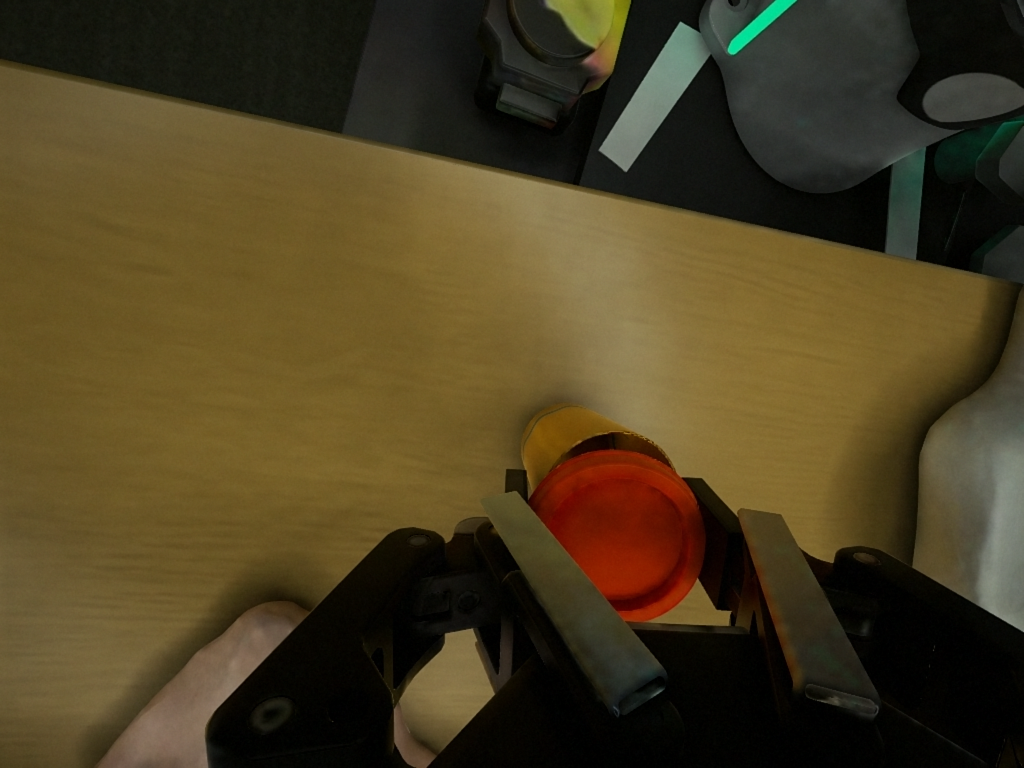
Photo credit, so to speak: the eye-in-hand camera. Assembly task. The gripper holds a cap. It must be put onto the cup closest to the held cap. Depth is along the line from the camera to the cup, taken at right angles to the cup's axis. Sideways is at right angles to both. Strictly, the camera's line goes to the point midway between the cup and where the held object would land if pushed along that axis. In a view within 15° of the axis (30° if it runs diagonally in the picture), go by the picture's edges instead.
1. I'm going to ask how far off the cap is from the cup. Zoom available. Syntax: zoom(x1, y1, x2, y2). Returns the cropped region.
zoom(390, 370, 740, 720)
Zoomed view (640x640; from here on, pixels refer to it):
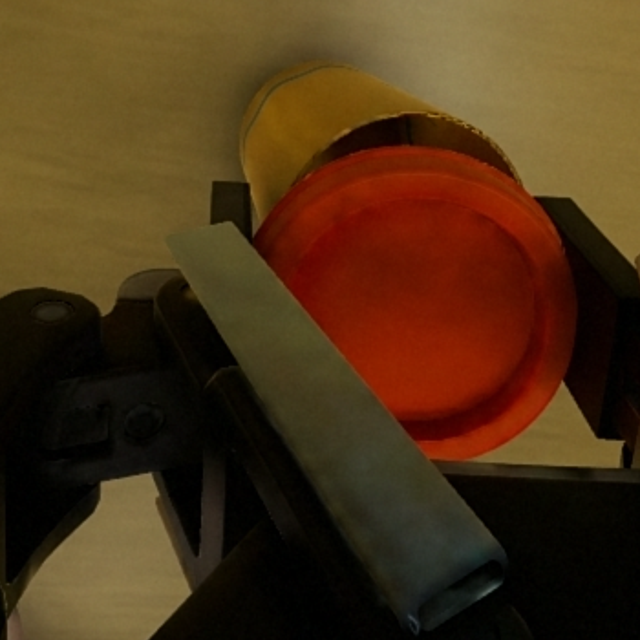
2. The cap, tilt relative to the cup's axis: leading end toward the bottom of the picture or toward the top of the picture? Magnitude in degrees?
Up, 10 degrees
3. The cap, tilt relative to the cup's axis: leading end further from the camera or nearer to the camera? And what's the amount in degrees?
Further, 6 degrees
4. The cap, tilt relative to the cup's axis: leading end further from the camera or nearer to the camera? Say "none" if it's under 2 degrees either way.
Further
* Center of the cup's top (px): (408, 240)
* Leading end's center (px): (404, 300)
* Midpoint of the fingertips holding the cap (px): (383, 234)
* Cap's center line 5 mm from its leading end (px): (411, 316)
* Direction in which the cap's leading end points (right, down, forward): [-0.03, -0.19, 0.98]
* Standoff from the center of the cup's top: 7.2 mm
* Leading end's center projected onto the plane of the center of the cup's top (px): (386, 282)
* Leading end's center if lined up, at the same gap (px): (426, 256)
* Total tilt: 12 degrees
